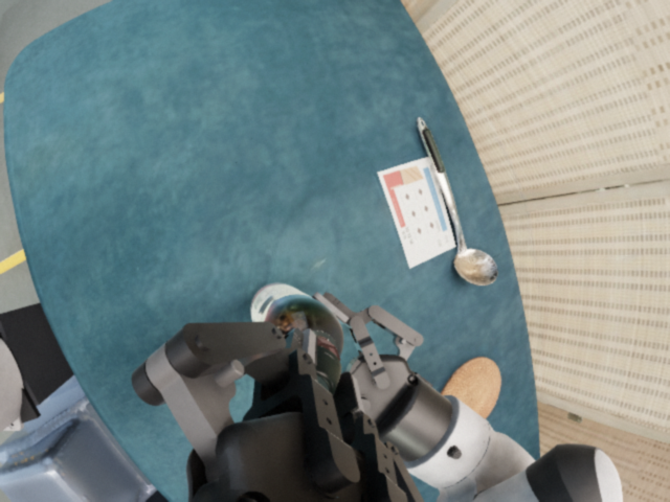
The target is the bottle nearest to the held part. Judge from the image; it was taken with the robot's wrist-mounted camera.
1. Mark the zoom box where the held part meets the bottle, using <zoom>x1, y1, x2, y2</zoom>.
<zoom>250, 280, 380, 410</zoom>
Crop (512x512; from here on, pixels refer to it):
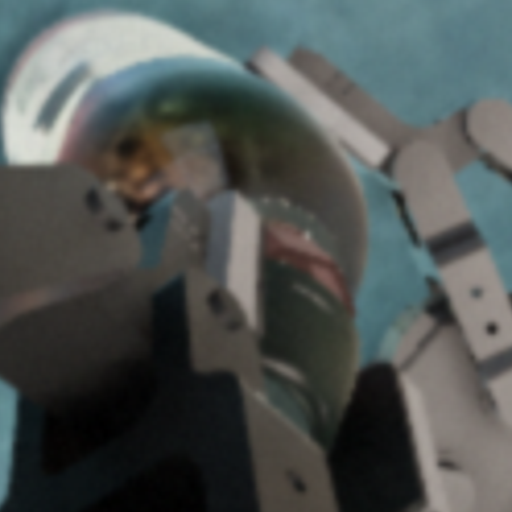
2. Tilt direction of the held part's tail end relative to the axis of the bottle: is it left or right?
Left
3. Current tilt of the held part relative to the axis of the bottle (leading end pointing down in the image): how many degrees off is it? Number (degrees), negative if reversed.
-20
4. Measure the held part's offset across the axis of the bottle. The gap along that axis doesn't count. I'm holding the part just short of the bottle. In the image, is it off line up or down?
up
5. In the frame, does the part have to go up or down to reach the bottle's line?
It has to go down in the frame.
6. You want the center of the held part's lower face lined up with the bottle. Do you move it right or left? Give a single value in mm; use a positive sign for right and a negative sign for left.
8.2
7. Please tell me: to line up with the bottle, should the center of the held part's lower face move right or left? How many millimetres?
8.2 mm right
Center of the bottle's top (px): (284,318)
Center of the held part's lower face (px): (262,332)
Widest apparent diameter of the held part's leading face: 202 px
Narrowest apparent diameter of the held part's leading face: 141 px
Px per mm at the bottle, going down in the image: 5.7
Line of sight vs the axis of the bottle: 25 degrees
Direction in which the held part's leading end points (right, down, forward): [0.23, -0.34, 0.91]
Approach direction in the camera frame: [-0.32, 0.01, 0.95]
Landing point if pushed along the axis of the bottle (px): (234,297)
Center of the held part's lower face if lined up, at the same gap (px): (315,354)
